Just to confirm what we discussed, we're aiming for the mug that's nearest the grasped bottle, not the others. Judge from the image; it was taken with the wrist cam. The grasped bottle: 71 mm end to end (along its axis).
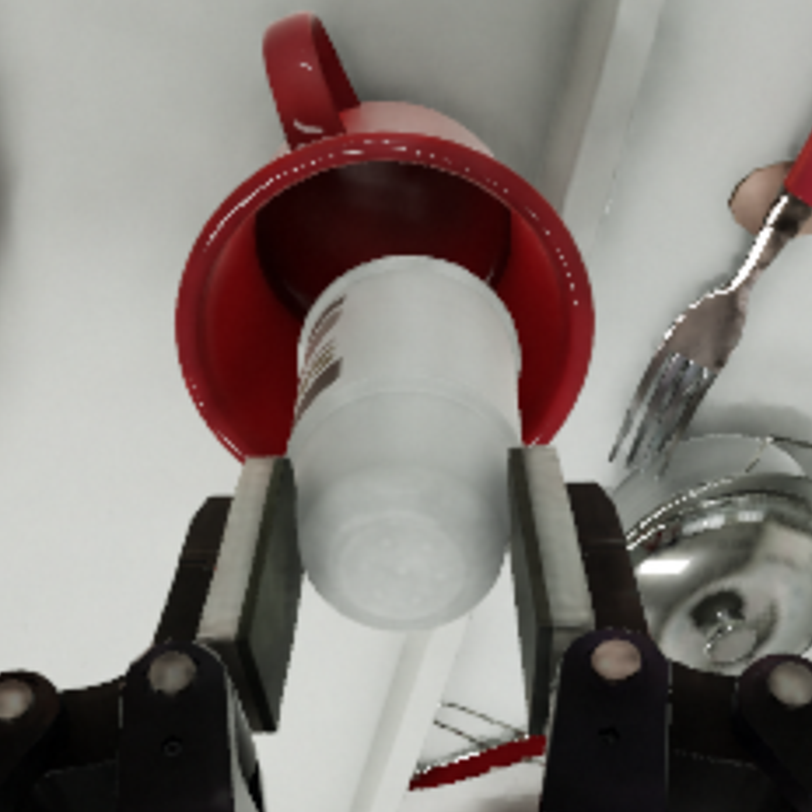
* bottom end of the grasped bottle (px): (409, 359)
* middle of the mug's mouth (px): (386, 346)
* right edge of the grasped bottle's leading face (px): (518, 362)
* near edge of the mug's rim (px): (388, 160)
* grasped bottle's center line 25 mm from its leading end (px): (407, 416)
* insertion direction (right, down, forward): [0.01, -0.37, 0.93]
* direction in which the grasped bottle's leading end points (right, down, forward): [0.03, -0.34, 0.94]
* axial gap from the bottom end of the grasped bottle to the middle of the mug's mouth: 7 mm
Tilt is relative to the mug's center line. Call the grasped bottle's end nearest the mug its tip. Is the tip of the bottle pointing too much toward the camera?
No
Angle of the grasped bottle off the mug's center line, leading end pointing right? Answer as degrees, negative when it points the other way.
1
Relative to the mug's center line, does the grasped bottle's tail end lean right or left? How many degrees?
1 degree left
